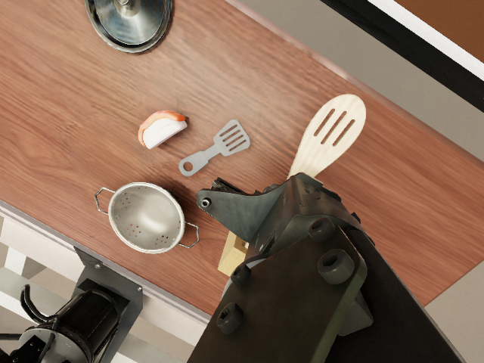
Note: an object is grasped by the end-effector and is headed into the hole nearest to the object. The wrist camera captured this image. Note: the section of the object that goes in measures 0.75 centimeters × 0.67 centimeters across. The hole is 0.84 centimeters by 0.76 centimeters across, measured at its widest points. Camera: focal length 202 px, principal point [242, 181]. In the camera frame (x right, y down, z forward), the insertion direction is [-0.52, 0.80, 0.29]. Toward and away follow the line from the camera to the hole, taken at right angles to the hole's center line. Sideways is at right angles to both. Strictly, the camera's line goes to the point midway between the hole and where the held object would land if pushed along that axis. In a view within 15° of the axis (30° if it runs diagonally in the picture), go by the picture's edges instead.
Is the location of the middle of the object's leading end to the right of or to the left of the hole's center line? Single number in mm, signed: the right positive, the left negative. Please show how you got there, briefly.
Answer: Leading end at [248, 247], hole at [245, 245]
Gap along the axis ≈ 1.9 mm
Pushed straight in, it lands at [247, 248]
Its miss has a component of 3.2 px to the right
Scale that way ≈ 1.08 px/mm
Offset = 3.2 / 1.08 = 3.0 mm
Final answer: 3.0

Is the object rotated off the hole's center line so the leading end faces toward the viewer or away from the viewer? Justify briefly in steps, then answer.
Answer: If it were straight, the object would be seen about 59° from end-on
It's seen about 50° from end-on
Its back end leans 59 - 50 = 9° toward the viewer, so its leading end points away from the viewer
Final answer: away

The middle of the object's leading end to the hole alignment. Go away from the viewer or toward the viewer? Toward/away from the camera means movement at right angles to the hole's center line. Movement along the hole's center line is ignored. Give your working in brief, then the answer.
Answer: Leading end at [248, 247], hole at [245, 245]
Gap along the axis ≈ 1.9 mm
Pushed straight in, it lands at [247, 248]
Its miss has a component of 1.7 px toward the viewer
Scale that way ≈ 0.56 px/mm
Offset = 1.7 / 0.56 = 3.0 mm
Final answer: away

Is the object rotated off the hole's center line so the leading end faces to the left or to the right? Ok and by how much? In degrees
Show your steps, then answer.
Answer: Leading end at [248, 247]
50 mm back along its center line: [276, 209]
If it were straight, that would be at [278, 206]
The difference has a component of 0.4 px to the left
At about 1.21 px/mm, that's 0.4 / 1.21 = 0.3 mm
Its back end leans asin(0.3 / 50) = 0° that way
Final answer: 0 deg

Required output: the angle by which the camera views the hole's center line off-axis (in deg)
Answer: 59 deg

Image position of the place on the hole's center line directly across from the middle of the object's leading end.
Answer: [246, 243]
